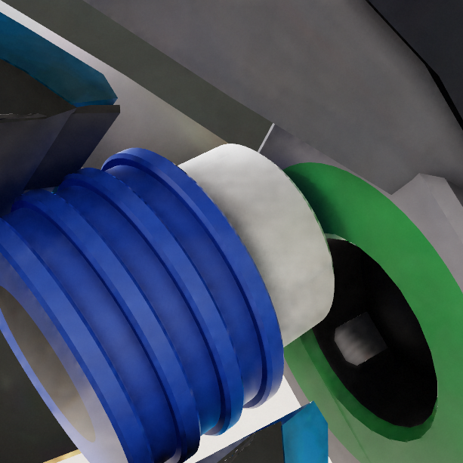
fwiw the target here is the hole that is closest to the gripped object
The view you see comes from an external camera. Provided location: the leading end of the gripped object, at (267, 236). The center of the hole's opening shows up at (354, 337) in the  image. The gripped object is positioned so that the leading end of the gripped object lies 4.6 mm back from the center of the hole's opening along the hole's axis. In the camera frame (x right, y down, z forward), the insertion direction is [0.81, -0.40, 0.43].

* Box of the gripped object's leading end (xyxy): [205, 141, 338, 323]
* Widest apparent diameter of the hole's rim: 219 px
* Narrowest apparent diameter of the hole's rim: 107 px
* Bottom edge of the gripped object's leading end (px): (319, 321)
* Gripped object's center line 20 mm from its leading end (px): (164, 296)
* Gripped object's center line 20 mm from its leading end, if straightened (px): (155, 286)
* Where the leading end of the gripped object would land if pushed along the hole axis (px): (290, 226)
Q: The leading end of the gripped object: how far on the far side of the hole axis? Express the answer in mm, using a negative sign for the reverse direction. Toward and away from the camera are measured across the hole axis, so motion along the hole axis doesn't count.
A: +3
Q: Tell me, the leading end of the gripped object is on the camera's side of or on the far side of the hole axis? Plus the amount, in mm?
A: 3 mm to the far side
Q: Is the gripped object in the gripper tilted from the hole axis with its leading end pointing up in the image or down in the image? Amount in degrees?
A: 6° up
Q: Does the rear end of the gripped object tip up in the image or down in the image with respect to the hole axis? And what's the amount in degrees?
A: 6° down
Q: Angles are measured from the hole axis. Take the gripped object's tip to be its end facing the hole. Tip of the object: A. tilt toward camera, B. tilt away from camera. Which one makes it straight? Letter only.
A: A
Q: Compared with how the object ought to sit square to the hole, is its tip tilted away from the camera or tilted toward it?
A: Away from the camera
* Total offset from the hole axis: 21 mm
